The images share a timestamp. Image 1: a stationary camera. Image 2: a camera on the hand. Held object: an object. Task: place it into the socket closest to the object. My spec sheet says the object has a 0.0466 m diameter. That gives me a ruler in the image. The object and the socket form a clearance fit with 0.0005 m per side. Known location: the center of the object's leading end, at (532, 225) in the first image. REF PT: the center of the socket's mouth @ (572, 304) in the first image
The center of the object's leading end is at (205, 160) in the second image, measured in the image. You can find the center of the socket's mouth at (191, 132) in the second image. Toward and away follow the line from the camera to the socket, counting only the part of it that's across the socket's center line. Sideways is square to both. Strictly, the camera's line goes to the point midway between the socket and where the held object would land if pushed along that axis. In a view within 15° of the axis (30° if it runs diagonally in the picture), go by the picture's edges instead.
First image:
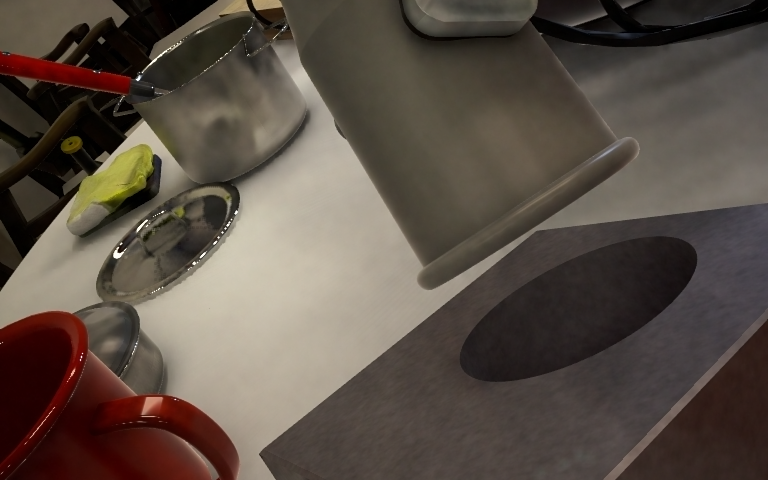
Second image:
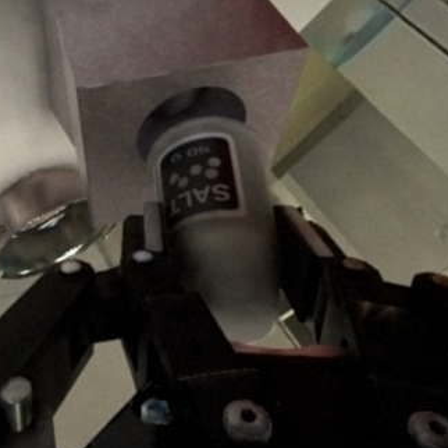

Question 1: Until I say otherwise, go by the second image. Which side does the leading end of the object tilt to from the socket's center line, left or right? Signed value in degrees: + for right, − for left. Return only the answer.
12
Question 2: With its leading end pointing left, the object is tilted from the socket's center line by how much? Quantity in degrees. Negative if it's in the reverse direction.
-12
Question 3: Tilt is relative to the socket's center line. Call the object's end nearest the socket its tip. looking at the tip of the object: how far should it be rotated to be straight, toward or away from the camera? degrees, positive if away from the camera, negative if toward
-9°
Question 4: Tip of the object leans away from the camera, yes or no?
Yes
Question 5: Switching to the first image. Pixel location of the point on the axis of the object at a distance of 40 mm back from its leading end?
(412, 45)
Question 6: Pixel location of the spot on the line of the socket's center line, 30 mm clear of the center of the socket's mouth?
(496, 165)
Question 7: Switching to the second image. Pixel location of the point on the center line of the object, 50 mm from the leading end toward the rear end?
(221, 268)
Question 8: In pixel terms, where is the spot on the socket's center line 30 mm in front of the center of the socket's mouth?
(217, 186)
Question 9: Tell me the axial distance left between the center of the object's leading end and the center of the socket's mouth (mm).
16.9 mm
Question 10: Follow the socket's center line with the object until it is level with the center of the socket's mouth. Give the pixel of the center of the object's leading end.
(191, 131)
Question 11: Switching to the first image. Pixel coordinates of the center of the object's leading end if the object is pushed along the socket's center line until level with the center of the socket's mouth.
(574, 302)
